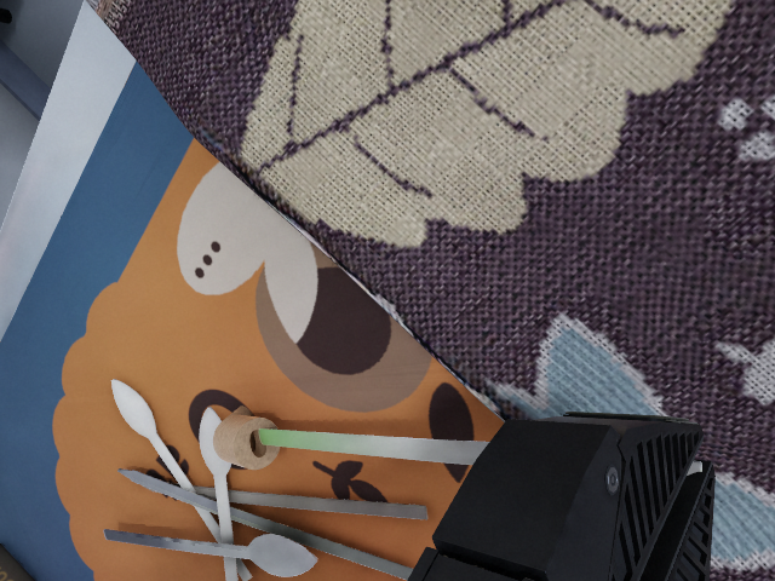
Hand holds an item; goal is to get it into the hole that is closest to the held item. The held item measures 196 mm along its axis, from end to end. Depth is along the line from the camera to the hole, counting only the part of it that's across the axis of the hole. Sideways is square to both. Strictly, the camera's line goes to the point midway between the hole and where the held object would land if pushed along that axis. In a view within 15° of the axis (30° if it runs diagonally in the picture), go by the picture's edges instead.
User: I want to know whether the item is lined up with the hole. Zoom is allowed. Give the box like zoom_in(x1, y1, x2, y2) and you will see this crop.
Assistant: zoom_in(180, 390, 310, 520)
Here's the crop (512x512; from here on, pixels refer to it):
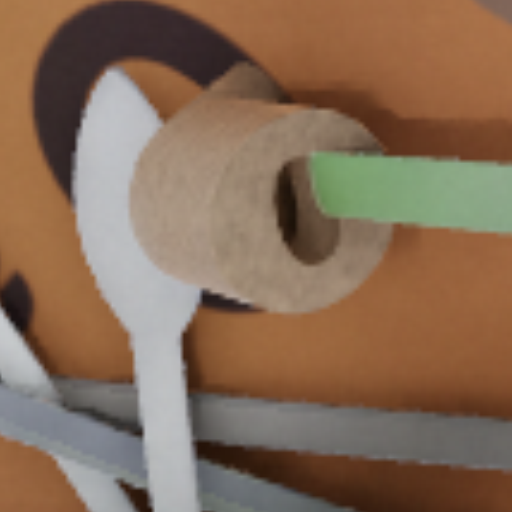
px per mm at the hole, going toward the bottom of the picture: 8.0
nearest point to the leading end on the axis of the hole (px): (326, 215)
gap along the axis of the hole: 6.6 mm
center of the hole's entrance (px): (306, 210)

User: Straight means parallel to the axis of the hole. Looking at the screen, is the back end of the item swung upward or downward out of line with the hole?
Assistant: upward

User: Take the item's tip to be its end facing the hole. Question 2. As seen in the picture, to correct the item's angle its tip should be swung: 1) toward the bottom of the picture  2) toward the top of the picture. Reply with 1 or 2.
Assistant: 2
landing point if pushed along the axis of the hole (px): (299, 179)

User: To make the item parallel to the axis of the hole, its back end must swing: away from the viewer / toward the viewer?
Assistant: toward
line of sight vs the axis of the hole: 23 degrees

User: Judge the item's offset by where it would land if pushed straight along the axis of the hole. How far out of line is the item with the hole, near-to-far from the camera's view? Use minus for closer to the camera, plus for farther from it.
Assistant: -2.2 mm

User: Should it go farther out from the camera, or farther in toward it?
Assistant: Farther out from the camera, 2.2 mm.

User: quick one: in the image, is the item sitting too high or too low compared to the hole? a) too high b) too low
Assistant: a

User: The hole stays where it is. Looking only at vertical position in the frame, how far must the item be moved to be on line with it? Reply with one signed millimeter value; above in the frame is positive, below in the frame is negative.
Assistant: -3.6 mm
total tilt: 10 degrees
